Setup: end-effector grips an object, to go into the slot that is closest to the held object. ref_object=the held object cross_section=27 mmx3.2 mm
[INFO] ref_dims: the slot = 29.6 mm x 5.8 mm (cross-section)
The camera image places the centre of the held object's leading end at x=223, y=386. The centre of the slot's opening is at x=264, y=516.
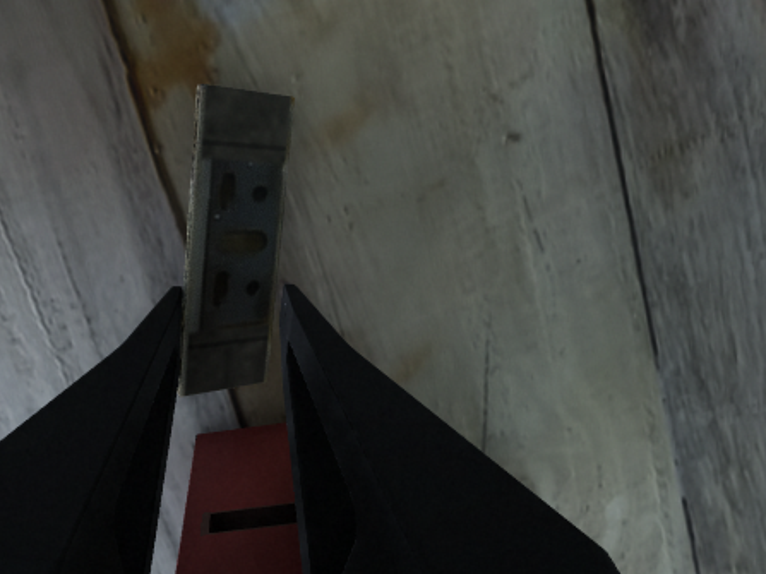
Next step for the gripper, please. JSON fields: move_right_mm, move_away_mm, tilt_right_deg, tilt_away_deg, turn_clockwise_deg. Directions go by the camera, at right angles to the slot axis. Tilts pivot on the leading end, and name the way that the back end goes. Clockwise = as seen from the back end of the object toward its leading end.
{"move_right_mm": 4.6, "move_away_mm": -11.8, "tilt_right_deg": -14, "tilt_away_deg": 2, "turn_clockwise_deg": 25}
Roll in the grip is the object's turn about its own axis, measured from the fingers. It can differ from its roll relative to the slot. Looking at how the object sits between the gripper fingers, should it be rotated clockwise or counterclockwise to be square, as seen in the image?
Clockwise
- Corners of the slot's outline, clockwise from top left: x=210, y=513, x=318, y=500, x=322, y=519, x=208, y=533
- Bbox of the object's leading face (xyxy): [175, 376, 267, 397]
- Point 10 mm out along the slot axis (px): x=258, y=482
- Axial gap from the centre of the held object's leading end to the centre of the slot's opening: 31 mm
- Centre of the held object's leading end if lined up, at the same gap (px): x=244, y=408
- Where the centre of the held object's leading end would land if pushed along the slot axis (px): x=241, y=485
